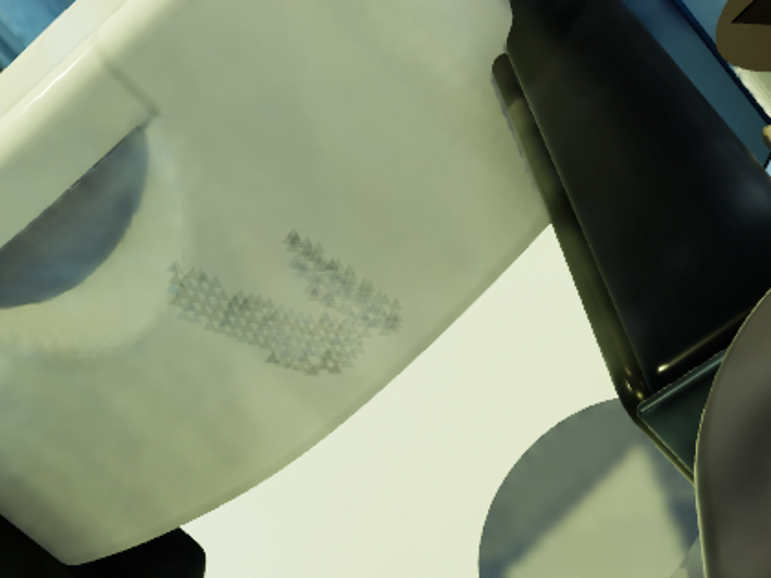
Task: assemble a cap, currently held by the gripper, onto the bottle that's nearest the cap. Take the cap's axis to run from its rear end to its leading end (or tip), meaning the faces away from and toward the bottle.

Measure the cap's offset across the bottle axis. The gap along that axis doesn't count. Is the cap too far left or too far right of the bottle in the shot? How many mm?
Left, 4.1 mm
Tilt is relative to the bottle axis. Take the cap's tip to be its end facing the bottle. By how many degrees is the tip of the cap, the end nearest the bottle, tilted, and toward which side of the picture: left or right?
2.7° to the right
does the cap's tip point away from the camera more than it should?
yes
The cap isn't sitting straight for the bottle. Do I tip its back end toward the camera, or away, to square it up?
Away
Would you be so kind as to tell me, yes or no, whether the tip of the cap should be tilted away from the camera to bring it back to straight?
No
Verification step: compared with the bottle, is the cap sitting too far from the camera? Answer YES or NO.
YES
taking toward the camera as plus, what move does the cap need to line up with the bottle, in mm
+5.2 mm
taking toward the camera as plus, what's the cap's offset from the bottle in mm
-5.2 mm
